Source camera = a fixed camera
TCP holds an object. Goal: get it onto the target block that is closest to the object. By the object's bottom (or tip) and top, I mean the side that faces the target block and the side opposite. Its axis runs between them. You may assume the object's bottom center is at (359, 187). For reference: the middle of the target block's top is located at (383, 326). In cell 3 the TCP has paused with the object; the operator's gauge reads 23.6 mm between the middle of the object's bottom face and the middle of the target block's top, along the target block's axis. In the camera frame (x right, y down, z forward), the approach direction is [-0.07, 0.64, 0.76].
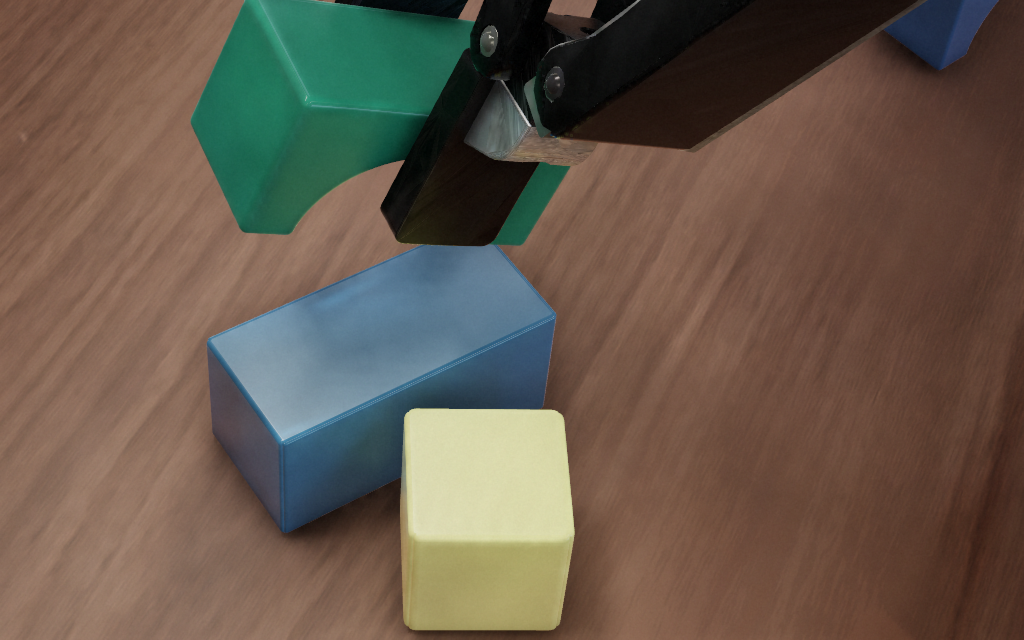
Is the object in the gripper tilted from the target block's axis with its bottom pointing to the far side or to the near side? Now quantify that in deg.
near side, 9 degrees
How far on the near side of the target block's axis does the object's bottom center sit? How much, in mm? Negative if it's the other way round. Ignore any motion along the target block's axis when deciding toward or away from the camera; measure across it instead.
-12.8
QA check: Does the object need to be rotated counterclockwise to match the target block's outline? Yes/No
Yes
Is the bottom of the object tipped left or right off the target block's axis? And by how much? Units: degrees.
left, 22 degrees
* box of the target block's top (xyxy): [201, 217, 561, 447]
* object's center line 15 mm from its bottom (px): (393, 125)
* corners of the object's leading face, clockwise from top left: (185, 121), (463, 144), (524, 249), (239, 236)
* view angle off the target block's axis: 40 degrees
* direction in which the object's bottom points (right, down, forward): [-0.44, 0.69, 0.57]
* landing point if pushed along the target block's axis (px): (357, 273)
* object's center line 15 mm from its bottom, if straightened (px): (360, 127)
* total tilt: 24 degrees
